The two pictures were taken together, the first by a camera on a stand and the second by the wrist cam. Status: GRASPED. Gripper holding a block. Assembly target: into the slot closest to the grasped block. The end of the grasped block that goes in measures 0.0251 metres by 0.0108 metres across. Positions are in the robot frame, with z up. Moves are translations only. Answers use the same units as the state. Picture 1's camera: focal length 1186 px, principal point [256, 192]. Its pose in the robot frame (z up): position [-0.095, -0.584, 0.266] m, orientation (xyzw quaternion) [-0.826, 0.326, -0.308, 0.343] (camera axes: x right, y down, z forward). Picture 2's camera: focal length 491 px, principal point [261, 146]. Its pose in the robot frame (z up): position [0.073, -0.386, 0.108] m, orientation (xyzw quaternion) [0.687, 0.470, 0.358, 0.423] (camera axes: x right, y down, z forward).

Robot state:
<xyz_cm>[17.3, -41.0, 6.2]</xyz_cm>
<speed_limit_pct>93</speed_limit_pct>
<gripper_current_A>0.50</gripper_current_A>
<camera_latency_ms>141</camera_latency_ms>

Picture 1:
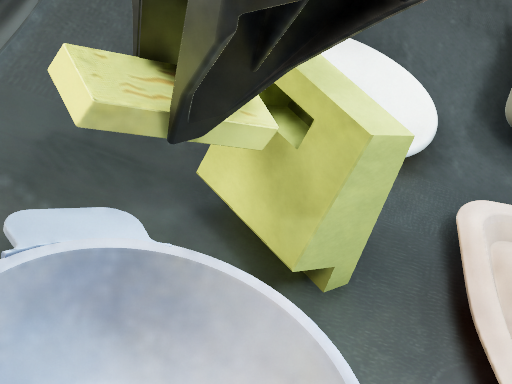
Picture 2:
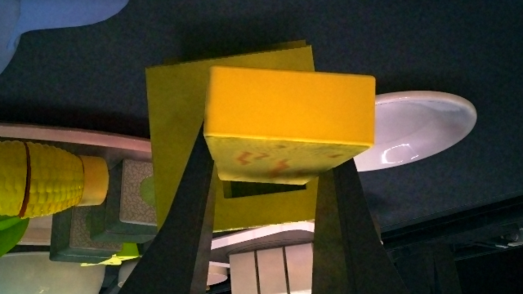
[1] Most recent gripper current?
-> 0.50 A
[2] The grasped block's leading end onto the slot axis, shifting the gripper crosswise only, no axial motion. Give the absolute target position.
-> [17.3, -41.1, 6.4]
